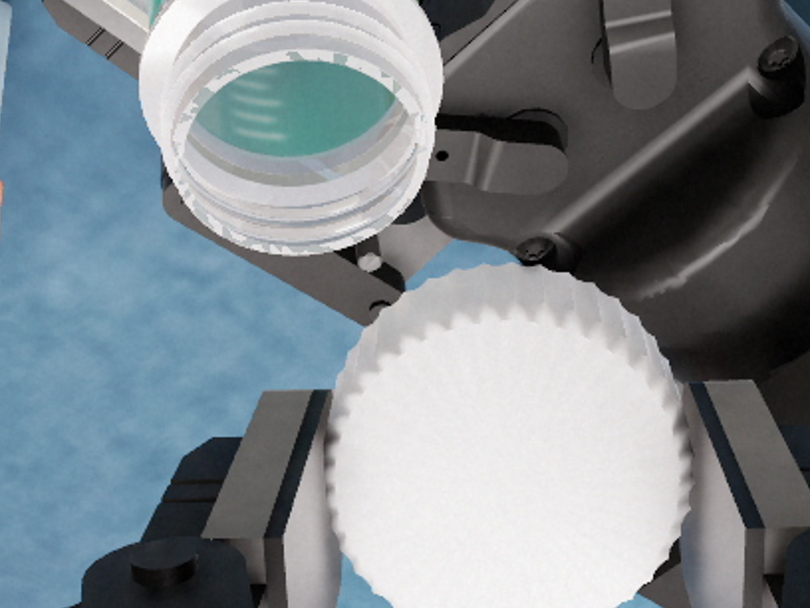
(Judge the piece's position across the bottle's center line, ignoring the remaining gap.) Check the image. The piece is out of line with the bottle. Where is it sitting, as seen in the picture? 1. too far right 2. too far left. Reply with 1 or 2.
1
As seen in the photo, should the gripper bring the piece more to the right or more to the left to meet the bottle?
It should bring it more to the left.
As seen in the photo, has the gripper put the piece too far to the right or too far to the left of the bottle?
It has put it too far to the right.
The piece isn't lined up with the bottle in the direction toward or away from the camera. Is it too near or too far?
Too far
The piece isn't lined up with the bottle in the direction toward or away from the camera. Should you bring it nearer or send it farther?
Nearer
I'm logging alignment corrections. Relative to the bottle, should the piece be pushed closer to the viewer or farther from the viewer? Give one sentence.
It should be pushed closer to the viewer.
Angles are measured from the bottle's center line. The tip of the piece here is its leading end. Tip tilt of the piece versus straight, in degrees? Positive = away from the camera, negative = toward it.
+26°
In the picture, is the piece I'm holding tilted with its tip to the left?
No
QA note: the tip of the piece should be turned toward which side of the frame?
Left
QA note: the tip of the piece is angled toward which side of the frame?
Right
